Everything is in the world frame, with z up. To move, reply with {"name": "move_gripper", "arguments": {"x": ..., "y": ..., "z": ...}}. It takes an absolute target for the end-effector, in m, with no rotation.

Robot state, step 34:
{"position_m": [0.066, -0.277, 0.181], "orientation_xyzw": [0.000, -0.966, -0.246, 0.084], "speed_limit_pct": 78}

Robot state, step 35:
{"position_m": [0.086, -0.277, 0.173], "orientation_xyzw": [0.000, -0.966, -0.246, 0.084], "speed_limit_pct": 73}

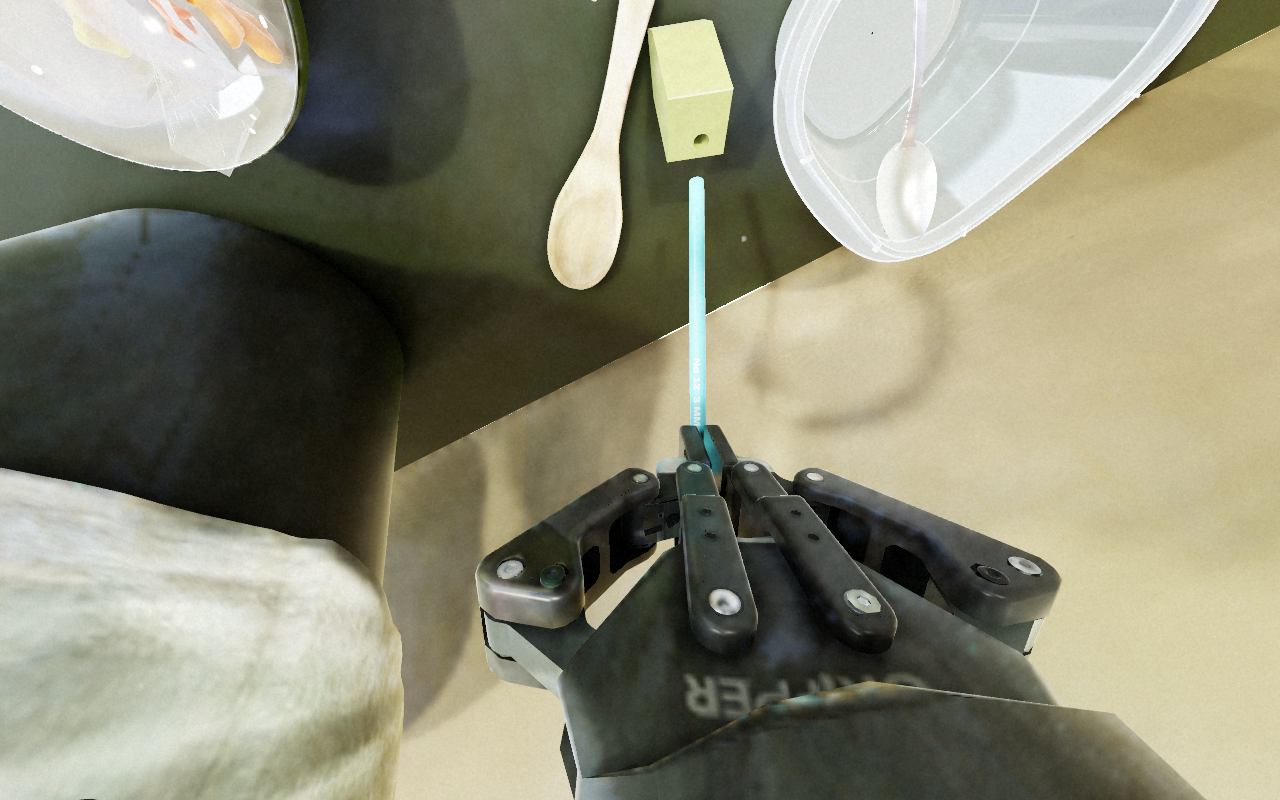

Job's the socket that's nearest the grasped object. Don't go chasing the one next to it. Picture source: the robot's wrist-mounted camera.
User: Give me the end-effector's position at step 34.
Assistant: [0.066, -0.277, 0.181]
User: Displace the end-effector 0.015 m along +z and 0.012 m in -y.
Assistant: {"name": "move_gripper", "arguments": {"x": 0.086, "y": -0.289, "z": 0.188}}
